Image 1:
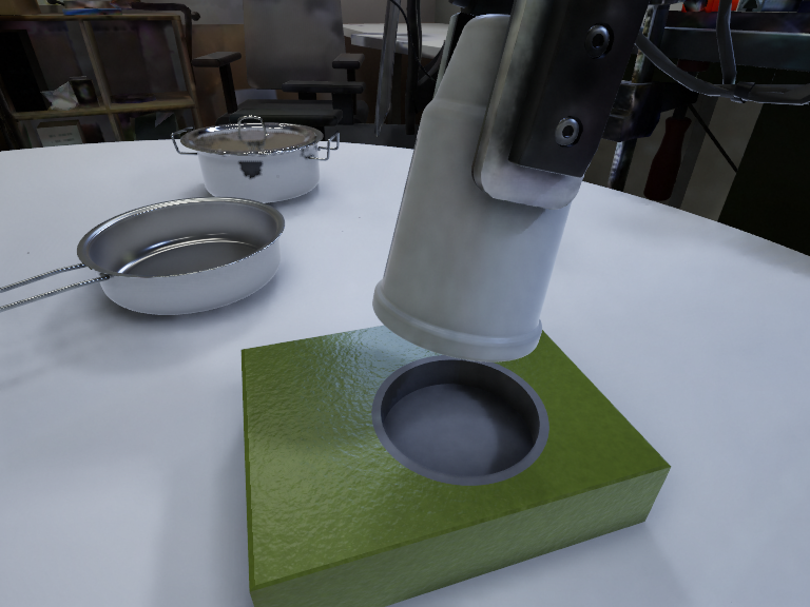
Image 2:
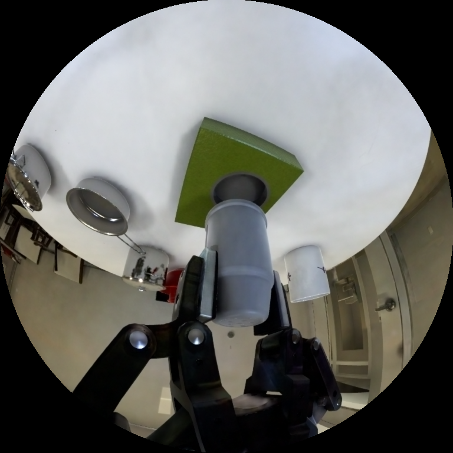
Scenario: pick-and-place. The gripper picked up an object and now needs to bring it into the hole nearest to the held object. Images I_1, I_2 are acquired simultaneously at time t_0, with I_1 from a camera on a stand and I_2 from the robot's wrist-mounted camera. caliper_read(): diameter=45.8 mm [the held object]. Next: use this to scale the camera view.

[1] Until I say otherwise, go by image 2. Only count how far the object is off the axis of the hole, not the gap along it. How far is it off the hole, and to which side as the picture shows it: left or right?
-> 5 mm to the left

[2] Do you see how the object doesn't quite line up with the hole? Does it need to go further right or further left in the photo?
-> It needs to go further right.

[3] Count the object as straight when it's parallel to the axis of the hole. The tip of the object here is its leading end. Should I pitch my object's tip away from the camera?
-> No.
